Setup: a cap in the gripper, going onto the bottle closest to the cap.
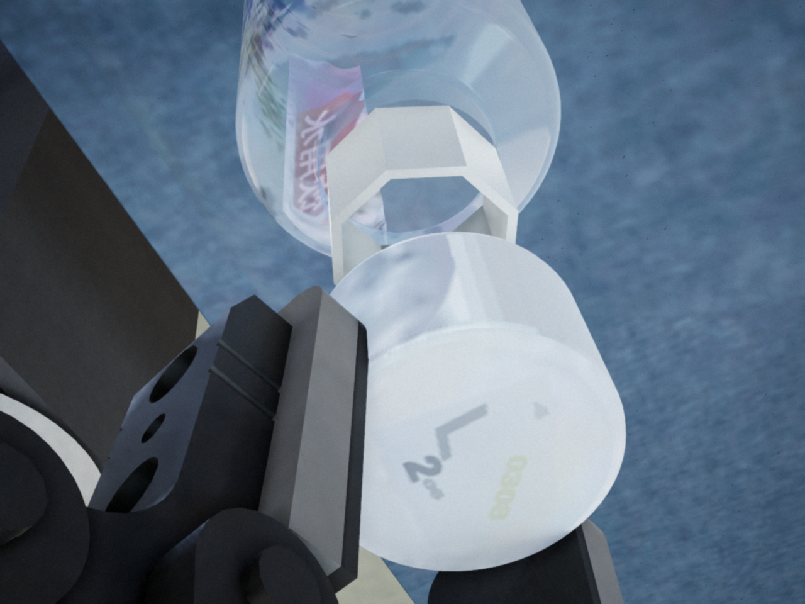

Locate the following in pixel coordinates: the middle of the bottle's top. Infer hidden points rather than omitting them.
(425, 249)
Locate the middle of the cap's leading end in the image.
(444, 347)
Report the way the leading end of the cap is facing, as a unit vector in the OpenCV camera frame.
[-0.09, -0.52, 0.85]
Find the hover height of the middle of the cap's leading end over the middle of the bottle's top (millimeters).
21.0 mm
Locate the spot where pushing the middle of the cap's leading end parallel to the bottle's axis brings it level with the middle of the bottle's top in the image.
(426, 248)
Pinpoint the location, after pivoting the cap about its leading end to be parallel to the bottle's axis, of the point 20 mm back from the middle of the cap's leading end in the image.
(468, 472)
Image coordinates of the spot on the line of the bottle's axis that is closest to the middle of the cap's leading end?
(444, 349)
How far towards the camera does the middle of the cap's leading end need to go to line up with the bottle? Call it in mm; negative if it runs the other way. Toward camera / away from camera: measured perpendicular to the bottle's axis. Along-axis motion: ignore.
-0.3
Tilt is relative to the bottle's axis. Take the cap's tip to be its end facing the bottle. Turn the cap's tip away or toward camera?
toward
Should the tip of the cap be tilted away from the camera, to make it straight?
No
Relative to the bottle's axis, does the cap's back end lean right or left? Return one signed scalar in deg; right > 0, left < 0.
+1
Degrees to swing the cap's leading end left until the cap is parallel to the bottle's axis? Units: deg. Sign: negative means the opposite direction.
-1
